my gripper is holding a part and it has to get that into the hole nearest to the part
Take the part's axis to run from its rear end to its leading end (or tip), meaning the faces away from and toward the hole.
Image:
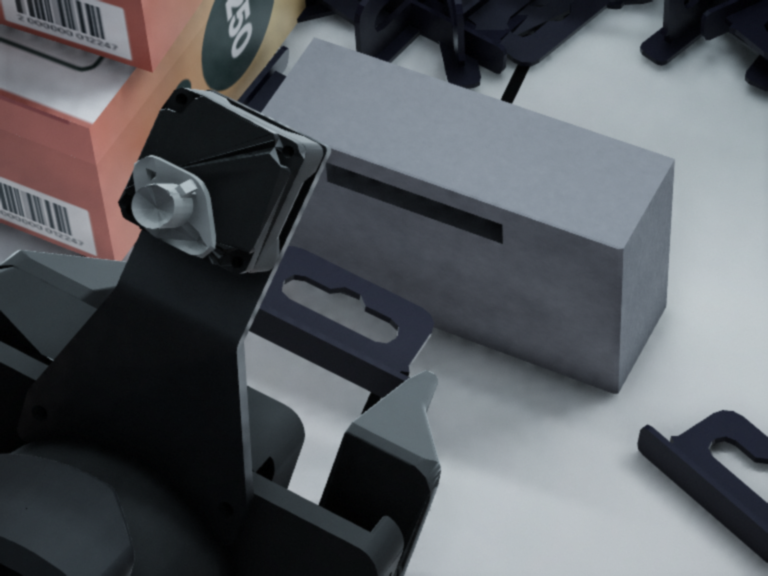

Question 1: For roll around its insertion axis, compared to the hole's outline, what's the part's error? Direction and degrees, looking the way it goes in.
Clockwise 10°
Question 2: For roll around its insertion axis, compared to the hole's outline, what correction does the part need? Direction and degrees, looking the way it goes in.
Counterclockwise 10°
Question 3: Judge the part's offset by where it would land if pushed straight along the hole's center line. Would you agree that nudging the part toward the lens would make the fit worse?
Yes
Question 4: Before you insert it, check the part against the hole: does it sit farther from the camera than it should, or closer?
Closer
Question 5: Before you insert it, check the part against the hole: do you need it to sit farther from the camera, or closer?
Farther
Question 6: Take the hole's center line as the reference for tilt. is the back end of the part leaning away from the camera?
no
